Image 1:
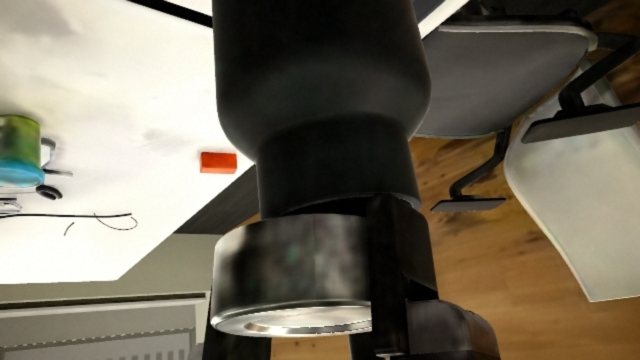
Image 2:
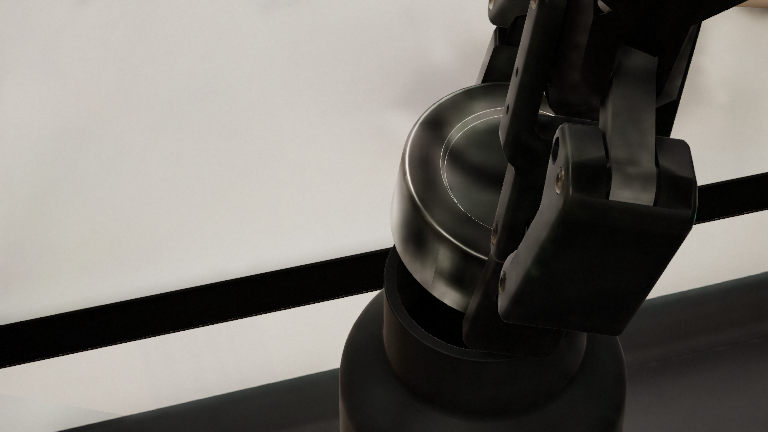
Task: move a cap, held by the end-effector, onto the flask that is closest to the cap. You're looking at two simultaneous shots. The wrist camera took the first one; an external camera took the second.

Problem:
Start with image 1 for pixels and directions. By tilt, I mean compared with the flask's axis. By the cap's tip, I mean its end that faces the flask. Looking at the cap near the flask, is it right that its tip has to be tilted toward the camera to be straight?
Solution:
Yes
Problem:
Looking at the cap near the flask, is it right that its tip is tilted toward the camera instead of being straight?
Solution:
No
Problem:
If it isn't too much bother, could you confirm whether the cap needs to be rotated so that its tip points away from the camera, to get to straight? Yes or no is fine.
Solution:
No
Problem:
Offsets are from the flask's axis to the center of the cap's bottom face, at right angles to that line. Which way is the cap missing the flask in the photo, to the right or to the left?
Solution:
It's missing it to the left.
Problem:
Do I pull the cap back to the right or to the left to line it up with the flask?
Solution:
right
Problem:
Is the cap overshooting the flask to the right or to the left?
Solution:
left
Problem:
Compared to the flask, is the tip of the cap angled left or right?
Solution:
Right.
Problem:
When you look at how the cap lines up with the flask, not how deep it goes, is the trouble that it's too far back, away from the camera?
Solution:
Yes
